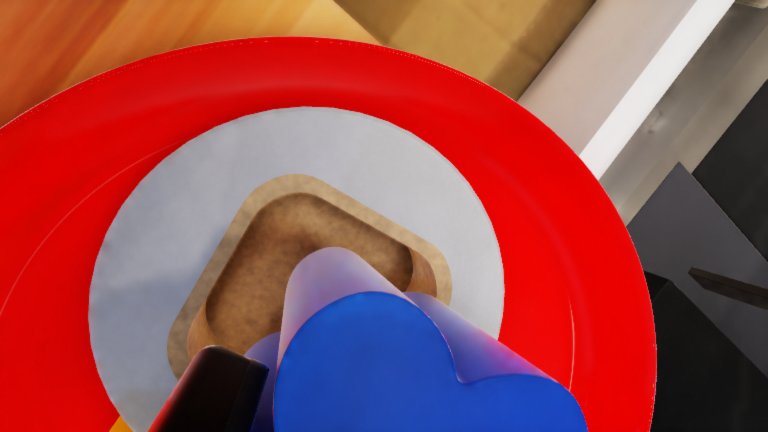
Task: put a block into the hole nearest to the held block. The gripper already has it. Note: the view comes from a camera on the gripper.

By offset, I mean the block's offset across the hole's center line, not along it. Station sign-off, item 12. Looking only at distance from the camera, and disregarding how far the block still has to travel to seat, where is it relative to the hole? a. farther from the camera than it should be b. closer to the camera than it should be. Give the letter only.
a

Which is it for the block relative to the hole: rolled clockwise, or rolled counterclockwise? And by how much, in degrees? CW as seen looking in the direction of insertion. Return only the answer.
1 degree clockwise

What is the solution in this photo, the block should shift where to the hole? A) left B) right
A

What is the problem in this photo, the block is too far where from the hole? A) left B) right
B

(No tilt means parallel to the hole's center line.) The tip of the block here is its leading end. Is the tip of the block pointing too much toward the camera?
No

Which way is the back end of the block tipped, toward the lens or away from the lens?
Toward the lens
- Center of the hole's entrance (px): (319, 316)
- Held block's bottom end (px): (349, 357)
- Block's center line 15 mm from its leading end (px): (361, 392)
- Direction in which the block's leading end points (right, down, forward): [-0.21, -0.03, 0.98]
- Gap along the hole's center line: 0.0031 m
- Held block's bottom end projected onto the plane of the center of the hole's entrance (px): (347, 349)
